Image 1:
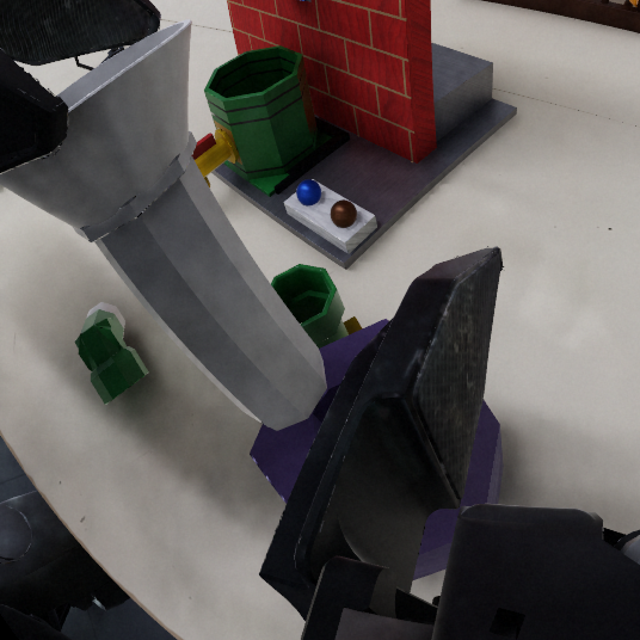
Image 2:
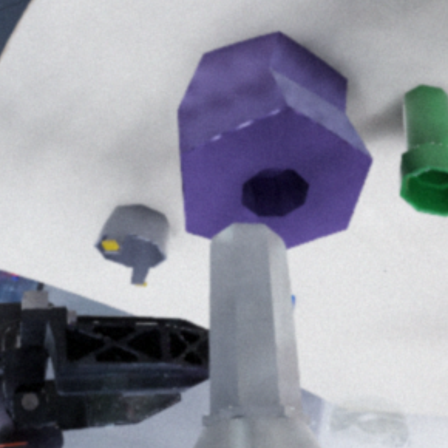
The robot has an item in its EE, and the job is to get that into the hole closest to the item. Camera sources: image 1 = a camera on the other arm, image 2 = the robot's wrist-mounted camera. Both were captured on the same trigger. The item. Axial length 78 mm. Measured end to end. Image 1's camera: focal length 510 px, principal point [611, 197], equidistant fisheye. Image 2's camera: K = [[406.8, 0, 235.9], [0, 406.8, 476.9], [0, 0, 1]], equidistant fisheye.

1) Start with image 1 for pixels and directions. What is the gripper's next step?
Tilt the item's back end 5.0° further from the camera, pivoting on its leading end. Shift the item 7.5 mm toward the top of the picture and 11.6 mm further from the camera. Then guide it straight in.
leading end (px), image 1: [289, 389]
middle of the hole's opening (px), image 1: [346, 411]
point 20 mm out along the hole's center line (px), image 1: [308, 368]
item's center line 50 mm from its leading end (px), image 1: [158, 224]
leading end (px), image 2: [246, 245]
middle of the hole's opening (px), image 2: [274, 193]
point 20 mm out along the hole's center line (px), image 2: [285, 230]
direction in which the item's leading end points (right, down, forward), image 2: [-0.03, -0.99, 0.17]
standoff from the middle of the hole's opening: 27.8 mm
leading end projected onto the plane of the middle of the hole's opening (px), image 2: [236, 191]
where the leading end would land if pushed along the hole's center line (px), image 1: [349, 450]
